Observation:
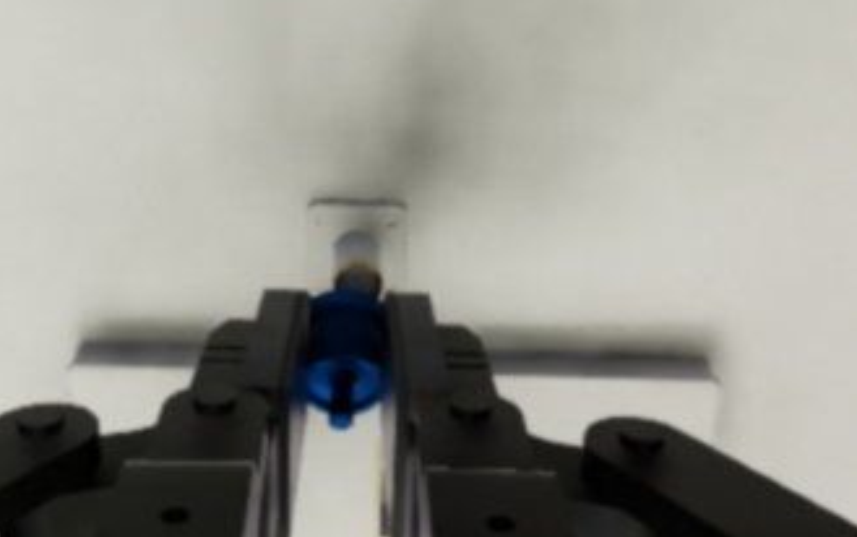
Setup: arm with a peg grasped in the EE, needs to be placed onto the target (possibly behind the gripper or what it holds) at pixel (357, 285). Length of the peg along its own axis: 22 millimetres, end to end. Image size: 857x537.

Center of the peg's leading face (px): (346, 318)
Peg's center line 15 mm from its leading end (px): (343, 387)
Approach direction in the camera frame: [0.01, -0.36, 0.93]
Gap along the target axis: 3.3 mm
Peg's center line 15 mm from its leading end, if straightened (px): (345, 359)
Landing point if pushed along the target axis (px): (346, 310)
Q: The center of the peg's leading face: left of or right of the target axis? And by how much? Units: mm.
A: 1.8 mm left
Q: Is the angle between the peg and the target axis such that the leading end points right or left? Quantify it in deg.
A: 1° right
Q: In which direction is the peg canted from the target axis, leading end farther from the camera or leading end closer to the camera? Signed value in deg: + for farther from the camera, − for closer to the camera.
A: -20
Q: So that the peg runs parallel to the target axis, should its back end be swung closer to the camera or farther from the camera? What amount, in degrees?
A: 20° closer
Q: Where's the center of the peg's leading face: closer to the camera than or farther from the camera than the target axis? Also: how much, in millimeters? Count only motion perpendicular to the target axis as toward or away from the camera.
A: 4.4 mm farther
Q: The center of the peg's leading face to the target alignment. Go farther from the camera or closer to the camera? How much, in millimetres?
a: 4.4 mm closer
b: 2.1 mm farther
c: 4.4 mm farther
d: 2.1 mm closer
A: a
